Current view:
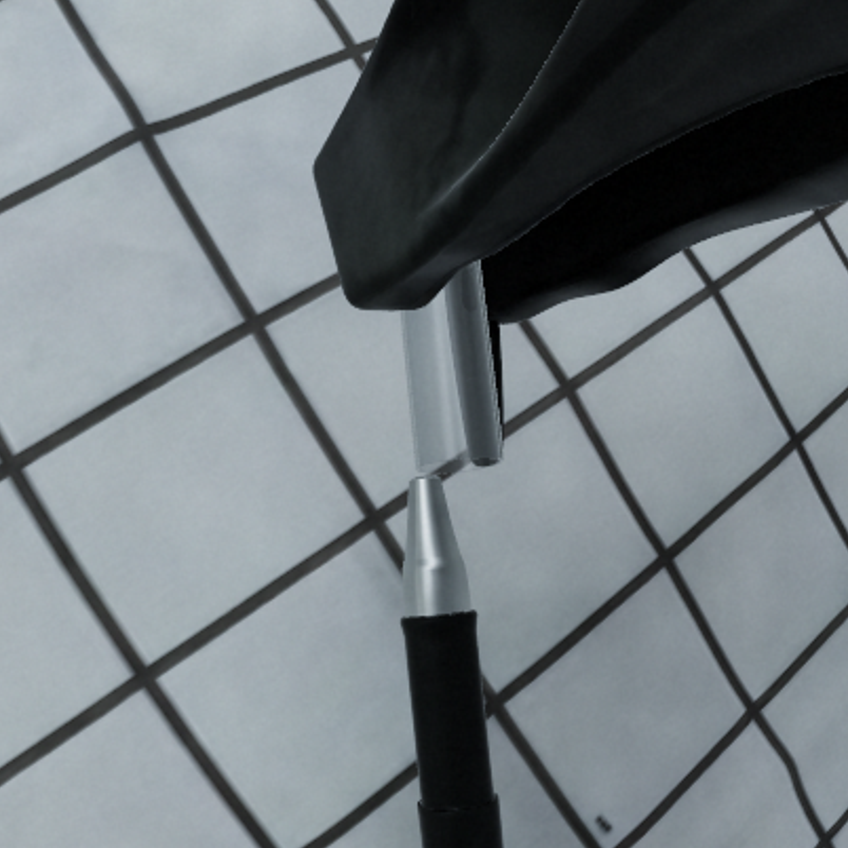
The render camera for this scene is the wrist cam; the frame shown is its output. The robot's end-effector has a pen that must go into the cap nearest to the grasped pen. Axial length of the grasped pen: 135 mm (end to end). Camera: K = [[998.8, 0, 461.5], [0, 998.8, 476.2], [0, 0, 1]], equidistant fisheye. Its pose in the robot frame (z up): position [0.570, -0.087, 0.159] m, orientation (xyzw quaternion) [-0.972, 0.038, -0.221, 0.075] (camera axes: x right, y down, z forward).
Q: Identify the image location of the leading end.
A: (424, 476)
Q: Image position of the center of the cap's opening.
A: (460, 465)
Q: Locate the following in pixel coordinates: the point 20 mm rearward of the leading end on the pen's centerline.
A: (442, 655)
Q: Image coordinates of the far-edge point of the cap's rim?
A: (459, 471)
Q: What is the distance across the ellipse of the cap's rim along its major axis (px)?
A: 83
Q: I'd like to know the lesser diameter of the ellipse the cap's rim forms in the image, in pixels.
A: 12
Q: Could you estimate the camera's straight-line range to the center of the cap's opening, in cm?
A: 10.9 cm
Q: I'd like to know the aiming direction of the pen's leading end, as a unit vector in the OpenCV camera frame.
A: [-0.10, -0.99, 0.06]
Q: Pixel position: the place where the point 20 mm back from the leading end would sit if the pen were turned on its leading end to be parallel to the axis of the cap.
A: (444, 656)
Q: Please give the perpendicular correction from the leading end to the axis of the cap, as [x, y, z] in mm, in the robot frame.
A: [2.7, 0.0, 3.8]
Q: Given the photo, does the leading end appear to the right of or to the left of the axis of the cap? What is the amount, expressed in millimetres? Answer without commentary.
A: 4.0 mm left
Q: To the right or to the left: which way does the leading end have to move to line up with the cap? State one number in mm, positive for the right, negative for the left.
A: 4.0
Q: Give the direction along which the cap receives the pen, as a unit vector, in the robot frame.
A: [0.00, 1.00, -0.01]
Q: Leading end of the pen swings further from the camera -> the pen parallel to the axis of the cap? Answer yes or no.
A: Yes
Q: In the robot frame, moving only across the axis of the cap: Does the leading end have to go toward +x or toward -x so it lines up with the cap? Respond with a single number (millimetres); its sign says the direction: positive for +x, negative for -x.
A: 2.7
